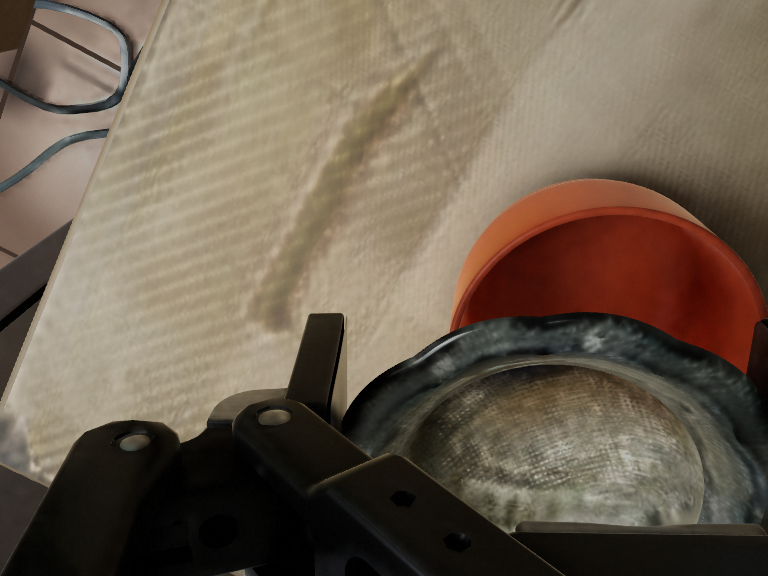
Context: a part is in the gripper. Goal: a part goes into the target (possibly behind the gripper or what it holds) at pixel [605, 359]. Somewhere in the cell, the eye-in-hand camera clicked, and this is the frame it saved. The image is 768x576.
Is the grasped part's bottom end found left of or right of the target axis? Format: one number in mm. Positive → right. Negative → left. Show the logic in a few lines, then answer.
Leading end at (541, 452), target at (605, 359)
Gap along the axis ≈ 19.7 mm
Pushed straight in, it lands at (532, 406)
Its miss has a component of 82.5 px left
Scale that way ≈ 4.25 px/mm
Offset = 82.5 / 4.25 = 19.4 mm
Final answer: -19.4
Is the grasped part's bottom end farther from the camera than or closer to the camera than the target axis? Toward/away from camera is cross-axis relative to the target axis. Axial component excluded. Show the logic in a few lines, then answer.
Leading end at (541, 452), target at (605, 359)
Gap along the axis ≈ 19.7 mm
Pushed straight in, it lands at (532, 406)
Its miss has a component of 29.1 px farther from the camera
Scale that way ≈ 3.65 px/mm
Offset = 29.1 / 3.65 = 8.0 mm
Final answer: farther
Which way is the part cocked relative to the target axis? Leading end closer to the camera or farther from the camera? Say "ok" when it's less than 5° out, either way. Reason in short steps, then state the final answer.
If it were straight, the part would be seen about 35° from end-on
It's seen about 34° from end-on
Its rear end leans 35 - 34 = 1° closer to the camera, so its leading end points farther from the camera
Final answer: ok
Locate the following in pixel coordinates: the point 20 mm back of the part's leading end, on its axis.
(549, 509)
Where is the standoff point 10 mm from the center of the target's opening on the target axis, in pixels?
(613, 380)
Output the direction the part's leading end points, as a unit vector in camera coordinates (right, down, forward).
[0.10, -0.38, 0.92]
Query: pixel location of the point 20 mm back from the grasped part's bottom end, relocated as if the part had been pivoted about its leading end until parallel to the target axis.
(551, 510)
